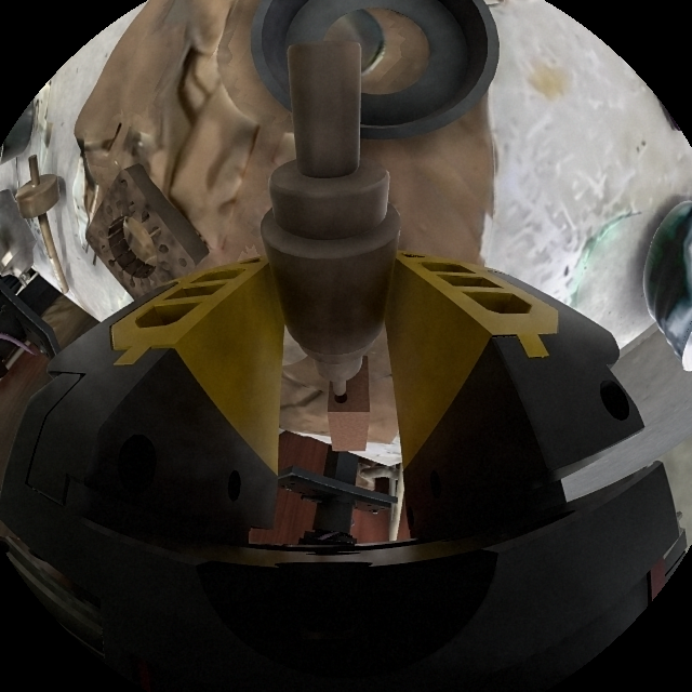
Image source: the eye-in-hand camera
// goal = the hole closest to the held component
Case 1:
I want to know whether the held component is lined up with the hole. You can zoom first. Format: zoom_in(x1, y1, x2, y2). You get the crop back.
zoom_in(290, 350, 400, 460)
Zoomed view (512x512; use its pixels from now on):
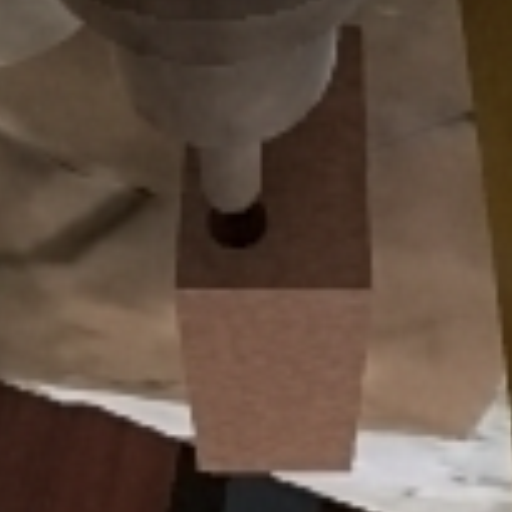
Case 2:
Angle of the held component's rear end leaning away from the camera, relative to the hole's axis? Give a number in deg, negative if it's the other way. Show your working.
If it were straight, the held component would be seen about 35° from end-on
It's seen about 24° from end-on
Its rear end leans 35 - 24 = 11° nearer to the camera, so its leading end points further from the camera
Answer: -11
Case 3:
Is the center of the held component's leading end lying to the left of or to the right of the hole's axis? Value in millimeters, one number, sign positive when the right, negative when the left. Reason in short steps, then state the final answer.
Leading end at (231, 186), hole at (237, 221)
Gap along the axis ≈ 5.2 mm
Pushed straight in, it lands at (232, 211)
Its miss has a component of 3.9 px to the left
Scale that way ≈ 8.23 px/mm
Offset = 3.9 / 8.23 = 0.5 mm
Answer: -0.5
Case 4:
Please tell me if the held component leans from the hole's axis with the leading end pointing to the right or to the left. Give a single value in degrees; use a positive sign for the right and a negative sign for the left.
0
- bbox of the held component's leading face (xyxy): [202, 159, 260, 213]
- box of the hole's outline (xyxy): [205, 195, 268, 248]
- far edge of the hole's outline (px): (235, 195)
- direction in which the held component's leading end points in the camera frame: [0.00, 0.55, 0.84]
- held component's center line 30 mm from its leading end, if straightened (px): (221, 12)
